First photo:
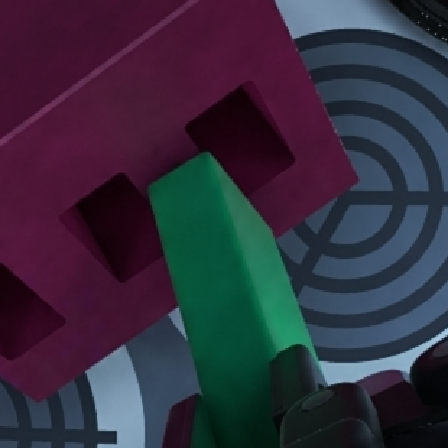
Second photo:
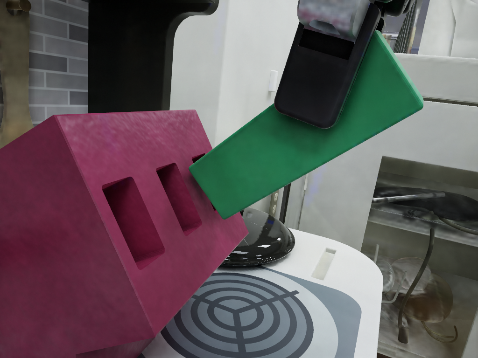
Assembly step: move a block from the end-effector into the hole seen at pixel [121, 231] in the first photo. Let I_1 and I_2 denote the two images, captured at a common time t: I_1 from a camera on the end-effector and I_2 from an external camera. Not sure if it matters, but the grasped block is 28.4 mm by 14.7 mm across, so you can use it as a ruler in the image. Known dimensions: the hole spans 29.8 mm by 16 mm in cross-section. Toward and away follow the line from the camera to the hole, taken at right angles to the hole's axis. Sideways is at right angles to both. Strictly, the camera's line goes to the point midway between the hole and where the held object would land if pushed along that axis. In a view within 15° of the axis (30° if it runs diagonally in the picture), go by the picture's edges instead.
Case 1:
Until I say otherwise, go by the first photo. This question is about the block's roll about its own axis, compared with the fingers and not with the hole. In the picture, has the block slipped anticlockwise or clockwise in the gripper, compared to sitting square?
anticlockwise
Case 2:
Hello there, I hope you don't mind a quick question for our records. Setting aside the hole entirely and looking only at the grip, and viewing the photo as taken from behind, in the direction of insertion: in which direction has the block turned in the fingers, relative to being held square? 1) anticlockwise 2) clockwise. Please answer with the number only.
1
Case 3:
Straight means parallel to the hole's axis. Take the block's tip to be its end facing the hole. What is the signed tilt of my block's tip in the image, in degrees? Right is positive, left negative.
11°
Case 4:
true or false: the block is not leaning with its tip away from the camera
false
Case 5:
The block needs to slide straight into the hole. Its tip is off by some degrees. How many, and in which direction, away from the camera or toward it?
9 degrees, away from the camera.
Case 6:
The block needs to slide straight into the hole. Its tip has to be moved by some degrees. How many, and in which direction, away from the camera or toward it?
9 degrees, toward the camera.
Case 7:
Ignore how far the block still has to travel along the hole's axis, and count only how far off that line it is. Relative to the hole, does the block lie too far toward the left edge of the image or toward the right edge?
It lies too far toward the right edge.
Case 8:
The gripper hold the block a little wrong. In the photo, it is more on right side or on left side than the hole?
Right side
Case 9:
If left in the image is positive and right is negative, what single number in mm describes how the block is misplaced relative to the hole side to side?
-18.1 mm
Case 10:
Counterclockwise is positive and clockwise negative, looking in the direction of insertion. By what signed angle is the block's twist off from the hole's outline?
+5°
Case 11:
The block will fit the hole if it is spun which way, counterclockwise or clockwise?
clockwise
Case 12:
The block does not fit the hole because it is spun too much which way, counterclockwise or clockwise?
counterclockwise
